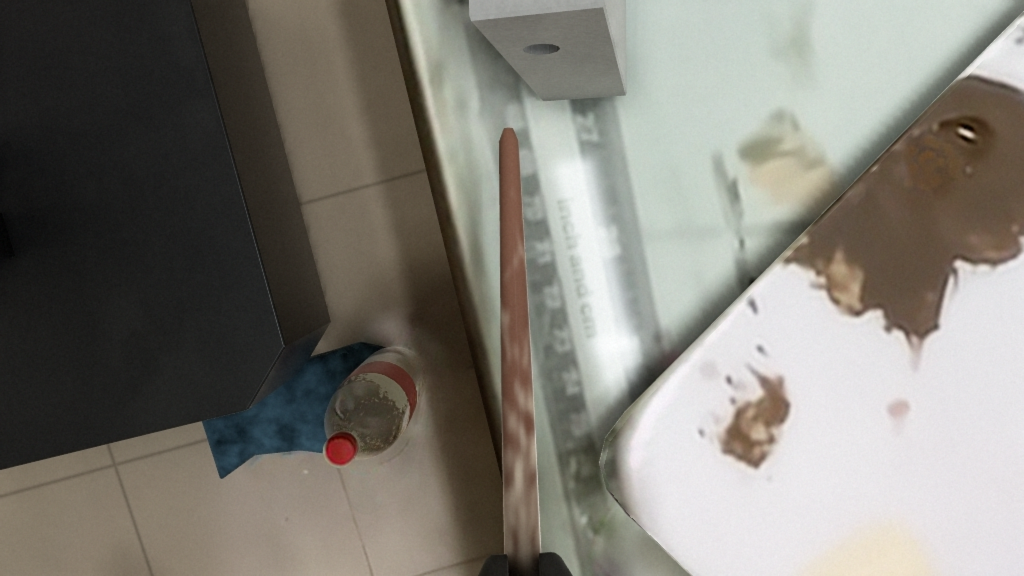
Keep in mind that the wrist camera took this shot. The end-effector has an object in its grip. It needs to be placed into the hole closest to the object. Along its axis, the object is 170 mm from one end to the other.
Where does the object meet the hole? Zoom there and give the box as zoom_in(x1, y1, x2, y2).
zoom_in(300, 0, 660, 360)
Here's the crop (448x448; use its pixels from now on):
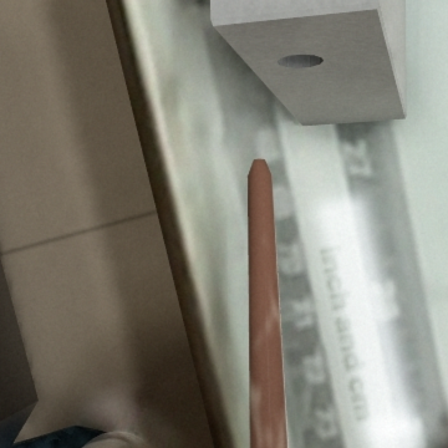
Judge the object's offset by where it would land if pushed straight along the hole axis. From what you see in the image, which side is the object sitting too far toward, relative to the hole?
The left
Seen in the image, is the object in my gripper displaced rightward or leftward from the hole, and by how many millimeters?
Leftward, 6 mm
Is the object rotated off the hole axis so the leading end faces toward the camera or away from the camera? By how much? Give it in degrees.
away, 4°
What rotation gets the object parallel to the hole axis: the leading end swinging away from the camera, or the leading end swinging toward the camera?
toward
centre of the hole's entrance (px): (300, 61)
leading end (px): (259, 160)
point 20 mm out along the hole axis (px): (303, 220)
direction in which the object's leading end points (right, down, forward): [-0.03, -1.00, -0.01]
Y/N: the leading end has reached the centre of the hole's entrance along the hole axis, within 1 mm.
no
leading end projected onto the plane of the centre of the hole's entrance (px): (257, 64)
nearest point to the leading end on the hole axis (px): (302, 158)
